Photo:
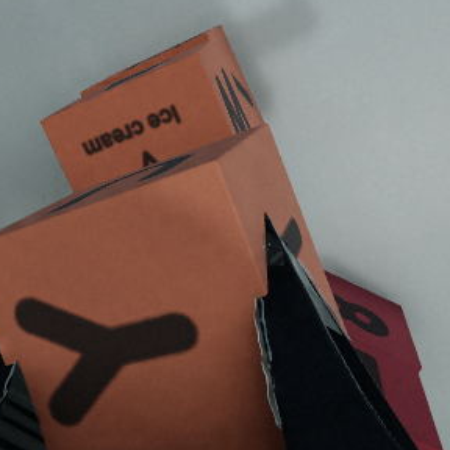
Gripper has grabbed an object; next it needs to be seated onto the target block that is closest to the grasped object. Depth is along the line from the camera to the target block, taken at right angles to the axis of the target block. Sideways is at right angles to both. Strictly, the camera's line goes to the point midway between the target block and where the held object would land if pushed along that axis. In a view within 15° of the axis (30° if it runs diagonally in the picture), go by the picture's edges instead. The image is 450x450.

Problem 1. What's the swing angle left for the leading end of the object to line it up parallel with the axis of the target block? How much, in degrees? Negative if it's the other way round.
9
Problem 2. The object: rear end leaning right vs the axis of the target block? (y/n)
No
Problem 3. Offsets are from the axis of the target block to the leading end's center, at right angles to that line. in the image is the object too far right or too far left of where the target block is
too far right
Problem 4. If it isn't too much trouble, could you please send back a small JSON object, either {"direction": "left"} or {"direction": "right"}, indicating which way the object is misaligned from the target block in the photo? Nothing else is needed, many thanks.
{"direction": "right"}
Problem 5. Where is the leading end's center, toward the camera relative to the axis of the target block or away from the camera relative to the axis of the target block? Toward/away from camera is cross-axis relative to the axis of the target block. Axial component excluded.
Away
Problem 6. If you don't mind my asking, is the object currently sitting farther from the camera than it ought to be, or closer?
farther
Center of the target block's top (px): [152, 168]
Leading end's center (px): [205, 259]
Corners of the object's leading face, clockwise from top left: [75, 192], [268, 122], [348, 334], [148, 382]
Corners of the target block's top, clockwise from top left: [38, 120], [197, 50], [269, 217], [110, 274]
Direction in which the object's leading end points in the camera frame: [0.31, -0.15, 0.94]
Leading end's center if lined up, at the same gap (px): [121, 210]
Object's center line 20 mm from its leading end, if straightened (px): [193, 297]
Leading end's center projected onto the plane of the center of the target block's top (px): [220, 208]
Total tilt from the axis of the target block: 9 degrees
